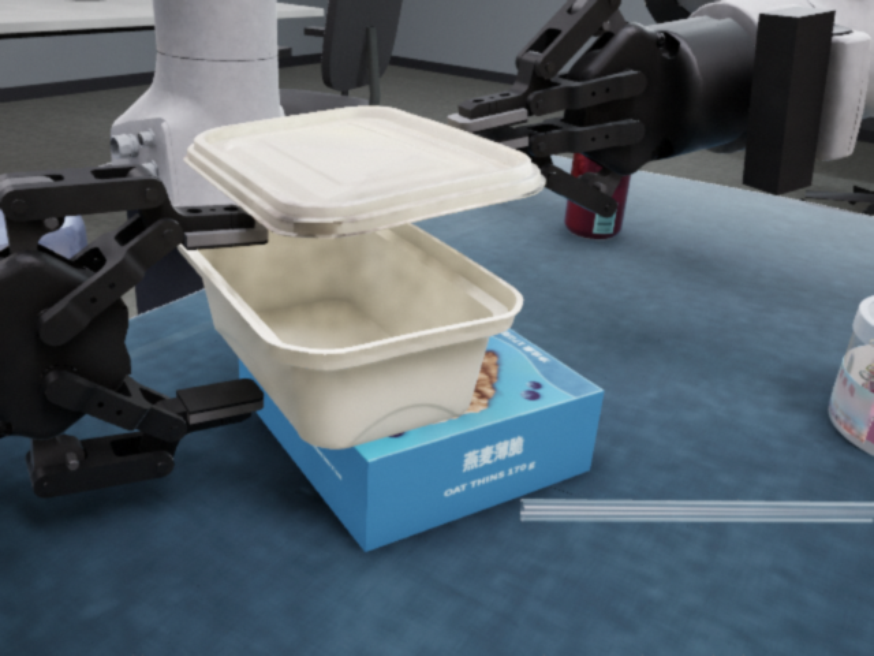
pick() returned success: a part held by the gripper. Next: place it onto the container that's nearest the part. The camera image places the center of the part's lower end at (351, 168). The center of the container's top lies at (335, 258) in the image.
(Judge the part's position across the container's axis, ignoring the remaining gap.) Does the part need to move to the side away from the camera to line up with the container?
No
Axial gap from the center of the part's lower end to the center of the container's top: 38.9 mm
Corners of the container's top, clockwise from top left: (155, 217), (365, 195), (552, 307), (285, 365)
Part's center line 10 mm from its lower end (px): (349, 148)

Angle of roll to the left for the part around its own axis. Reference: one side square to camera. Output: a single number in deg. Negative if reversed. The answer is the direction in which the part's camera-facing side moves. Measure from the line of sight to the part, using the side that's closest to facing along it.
-23

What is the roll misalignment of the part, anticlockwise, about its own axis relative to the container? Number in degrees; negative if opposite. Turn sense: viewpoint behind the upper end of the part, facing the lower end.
-2

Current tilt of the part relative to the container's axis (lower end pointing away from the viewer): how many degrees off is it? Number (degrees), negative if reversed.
0
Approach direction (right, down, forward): [-0.07, 0.90, 0.43]

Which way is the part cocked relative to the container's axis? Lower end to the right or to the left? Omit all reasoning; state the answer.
Right

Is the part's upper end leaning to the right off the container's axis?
No
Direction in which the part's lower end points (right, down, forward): [0.04, 0.89, 0.45]
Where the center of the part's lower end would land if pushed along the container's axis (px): (349, 243)

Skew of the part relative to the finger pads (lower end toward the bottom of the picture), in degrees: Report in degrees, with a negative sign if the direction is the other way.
87

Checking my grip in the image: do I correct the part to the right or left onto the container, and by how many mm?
Left, 7.0 mm

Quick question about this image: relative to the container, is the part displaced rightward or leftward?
It's displaced rightward.
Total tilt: 6°
